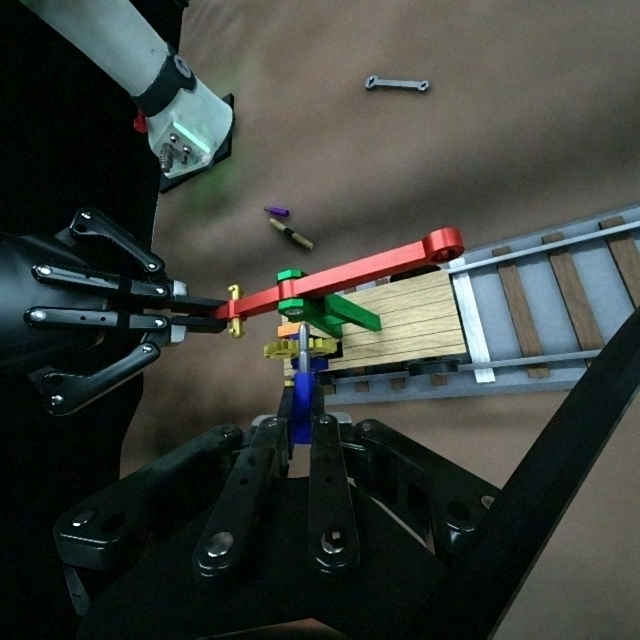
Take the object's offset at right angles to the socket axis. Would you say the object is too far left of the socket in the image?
No
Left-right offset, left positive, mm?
-5.5 mm
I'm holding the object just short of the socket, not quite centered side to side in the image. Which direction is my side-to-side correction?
Leftward.
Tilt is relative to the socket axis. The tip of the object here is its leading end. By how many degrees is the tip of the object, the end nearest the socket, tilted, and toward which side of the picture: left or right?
3° to the right
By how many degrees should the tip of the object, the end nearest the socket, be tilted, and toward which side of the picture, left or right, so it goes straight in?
3° to the left
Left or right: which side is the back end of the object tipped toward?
Left
